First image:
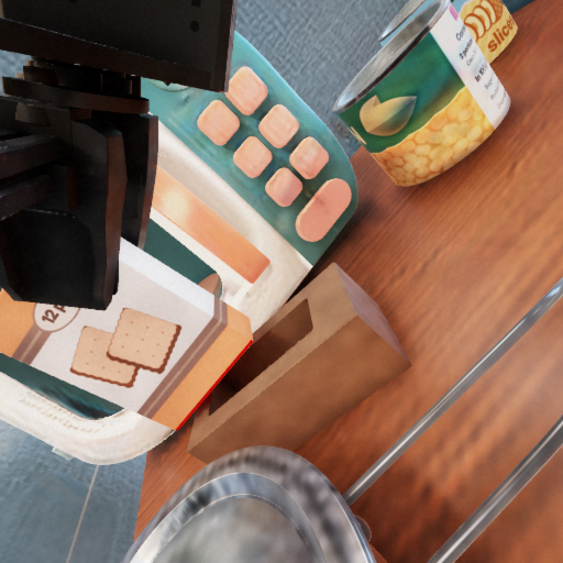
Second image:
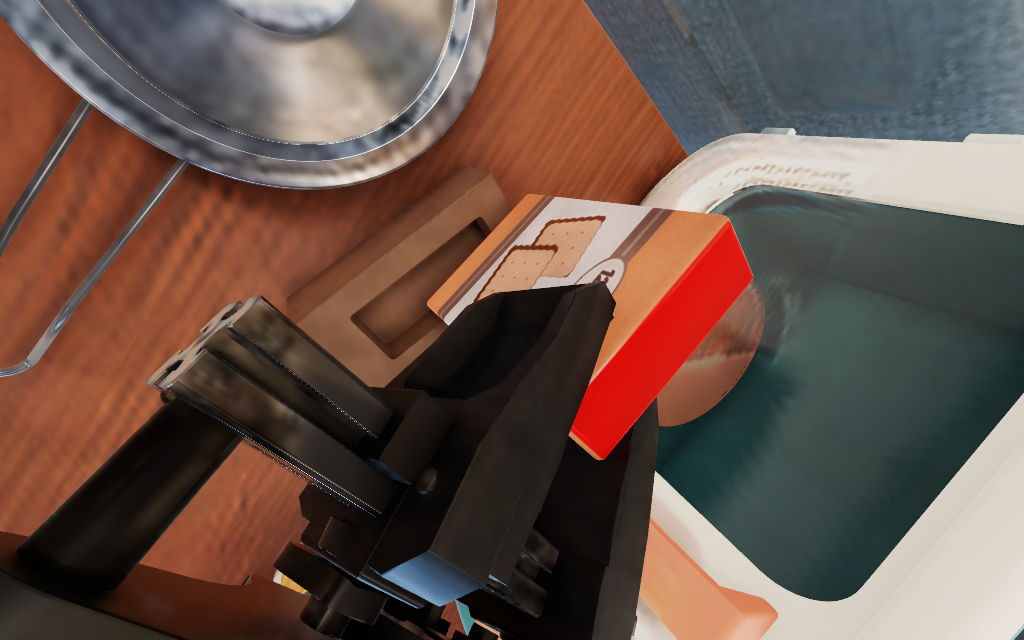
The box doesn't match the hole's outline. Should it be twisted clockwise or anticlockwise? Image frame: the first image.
clockwise
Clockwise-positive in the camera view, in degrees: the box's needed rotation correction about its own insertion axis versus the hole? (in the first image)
7°
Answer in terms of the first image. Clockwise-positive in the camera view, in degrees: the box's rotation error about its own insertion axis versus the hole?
-7°
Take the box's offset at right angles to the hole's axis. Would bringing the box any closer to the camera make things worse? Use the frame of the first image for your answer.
No
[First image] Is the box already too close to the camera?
No
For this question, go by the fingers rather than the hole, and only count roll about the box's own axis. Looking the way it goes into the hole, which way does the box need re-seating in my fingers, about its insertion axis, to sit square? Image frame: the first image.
Clockwise
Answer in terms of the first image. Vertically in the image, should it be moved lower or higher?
Higher
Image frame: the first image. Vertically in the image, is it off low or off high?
Low
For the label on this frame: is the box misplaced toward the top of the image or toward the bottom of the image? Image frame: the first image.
Bottom
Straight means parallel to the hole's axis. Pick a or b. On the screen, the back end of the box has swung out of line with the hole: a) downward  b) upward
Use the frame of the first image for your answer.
a
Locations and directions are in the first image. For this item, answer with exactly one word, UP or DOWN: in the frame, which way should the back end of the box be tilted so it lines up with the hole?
UP
